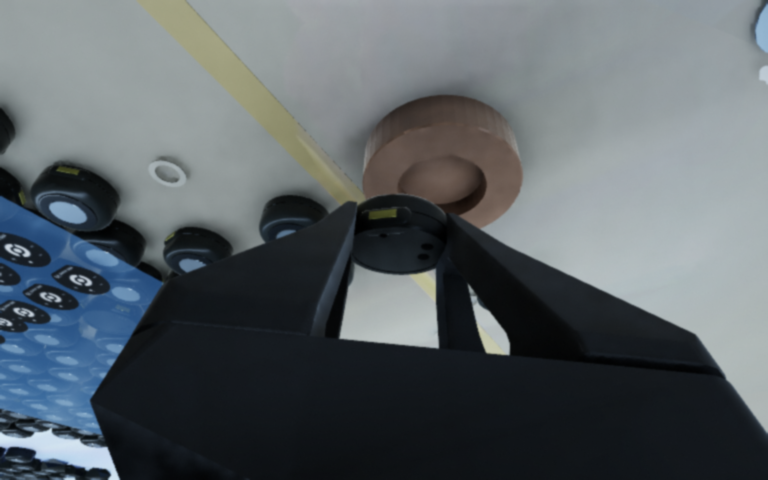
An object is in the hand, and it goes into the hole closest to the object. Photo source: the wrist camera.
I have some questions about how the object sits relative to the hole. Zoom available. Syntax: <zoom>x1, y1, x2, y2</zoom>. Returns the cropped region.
<zoom>210, 0, 570, 360</zoom>
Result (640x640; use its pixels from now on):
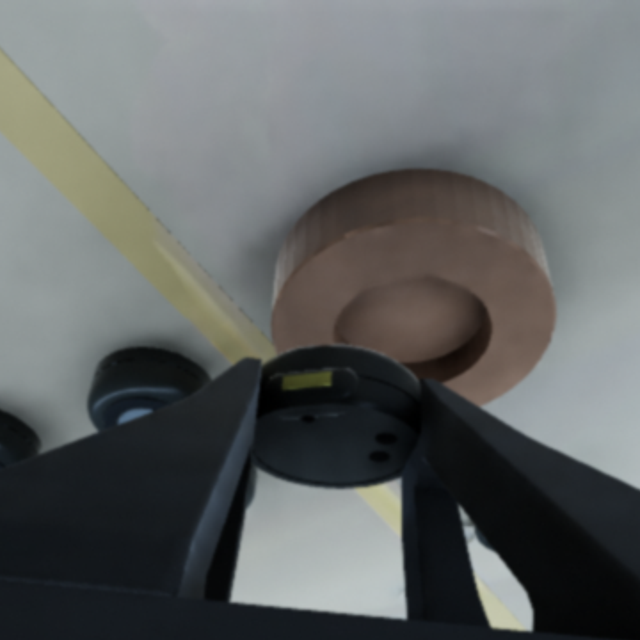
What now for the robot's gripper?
Tilt the object's back end 2.4 degrees right and 9.2 degrees toward the camera, pivoting on its leading end. Shift the object 13.8 mm right and 15.9 mm away from the camera. Then slide it straight in.
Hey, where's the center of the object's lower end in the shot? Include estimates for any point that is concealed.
(335,382)
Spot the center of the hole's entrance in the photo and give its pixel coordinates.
(411,335)
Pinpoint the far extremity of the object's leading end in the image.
(340,421)
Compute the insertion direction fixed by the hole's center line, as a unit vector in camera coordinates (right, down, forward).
[0.03, -0.78, 0.62]
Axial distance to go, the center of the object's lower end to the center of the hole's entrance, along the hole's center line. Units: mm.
25.7 mm
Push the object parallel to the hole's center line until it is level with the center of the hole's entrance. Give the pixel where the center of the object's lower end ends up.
(336,277)
